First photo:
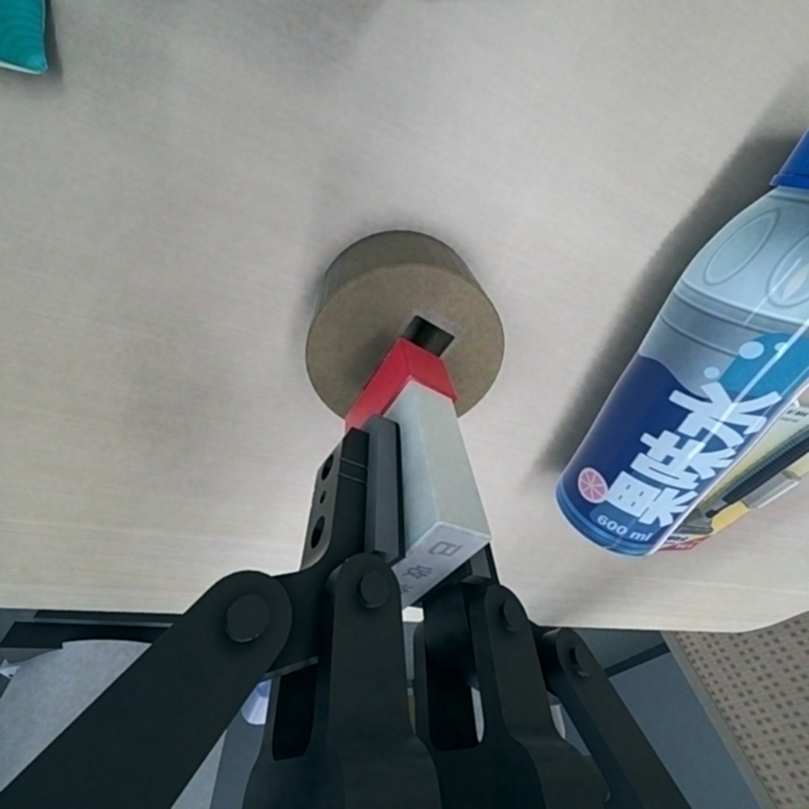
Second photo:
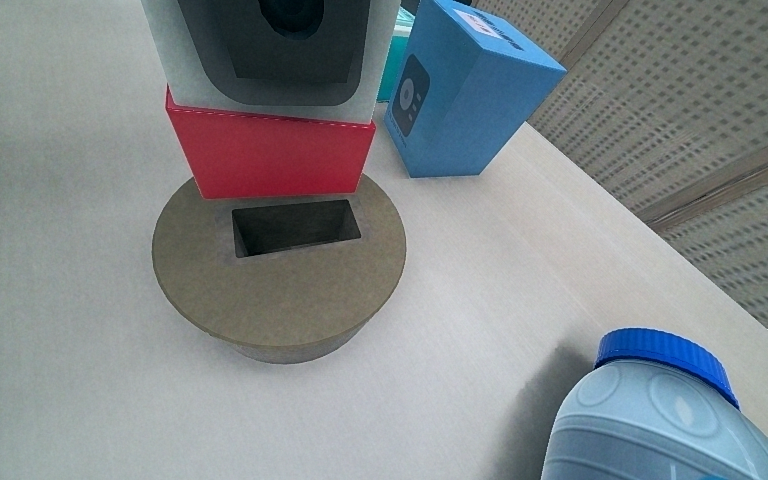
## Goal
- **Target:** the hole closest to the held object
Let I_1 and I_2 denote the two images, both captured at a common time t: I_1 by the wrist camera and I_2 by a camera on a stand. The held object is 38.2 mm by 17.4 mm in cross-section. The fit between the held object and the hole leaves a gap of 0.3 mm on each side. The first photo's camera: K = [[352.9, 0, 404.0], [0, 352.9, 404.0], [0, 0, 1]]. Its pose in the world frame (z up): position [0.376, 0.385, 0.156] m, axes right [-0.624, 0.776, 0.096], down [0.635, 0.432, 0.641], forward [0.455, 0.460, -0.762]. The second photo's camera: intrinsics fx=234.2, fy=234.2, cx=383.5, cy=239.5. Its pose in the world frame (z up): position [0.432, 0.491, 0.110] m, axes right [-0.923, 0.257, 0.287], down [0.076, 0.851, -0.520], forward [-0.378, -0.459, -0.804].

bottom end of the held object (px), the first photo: (391, 390)
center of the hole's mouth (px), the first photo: (407, 365)
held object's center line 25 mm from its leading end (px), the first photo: (399, 440)
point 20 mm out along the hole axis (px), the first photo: (412, 397)
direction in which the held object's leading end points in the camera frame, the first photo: [-0.11, -0.61, 0.79]
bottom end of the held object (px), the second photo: (284, 173)
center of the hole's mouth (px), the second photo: (300, 224)
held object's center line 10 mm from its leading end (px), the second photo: (284, 143)
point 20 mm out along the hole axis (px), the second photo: (300, 181)
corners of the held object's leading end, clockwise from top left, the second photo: (201, 149), (341, 154), (356, 193), (202, 200)
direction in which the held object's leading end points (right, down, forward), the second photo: [-0.32, 0.53, 0.78]
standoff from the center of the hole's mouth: 17.1 mm
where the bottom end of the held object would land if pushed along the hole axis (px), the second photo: (287, 210)
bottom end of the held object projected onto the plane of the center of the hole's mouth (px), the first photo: (388, 363)

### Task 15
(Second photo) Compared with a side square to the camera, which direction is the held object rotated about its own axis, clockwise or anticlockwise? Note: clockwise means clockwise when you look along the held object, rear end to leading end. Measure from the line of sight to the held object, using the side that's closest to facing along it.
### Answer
anticlockwise

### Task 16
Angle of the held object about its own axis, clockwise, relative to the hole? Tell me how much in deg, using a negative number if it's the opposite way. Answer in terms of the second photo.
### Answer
0

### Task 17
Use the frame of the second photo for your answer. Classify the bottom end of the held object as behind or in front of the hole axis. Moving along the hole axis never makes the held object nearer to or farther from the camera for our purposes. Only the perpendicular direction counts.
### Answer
behind

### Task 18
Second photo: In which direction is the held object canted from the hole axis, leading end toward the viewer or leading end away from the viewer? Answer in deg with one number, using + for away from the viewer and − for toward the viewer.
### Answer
-1

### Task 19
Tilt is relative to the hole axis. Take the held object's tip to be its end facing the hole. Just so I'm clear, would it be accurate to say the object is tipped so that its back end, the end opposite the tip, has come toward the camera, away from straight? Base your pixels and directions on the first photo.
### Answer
Yes

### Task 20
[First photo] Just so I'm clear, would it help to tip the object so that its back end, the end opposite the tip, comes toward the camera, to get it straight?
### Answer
No

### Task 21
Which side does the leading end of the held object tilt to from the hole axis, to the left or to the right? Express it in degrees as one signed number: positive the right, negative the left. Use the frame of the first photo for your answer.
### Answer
-1
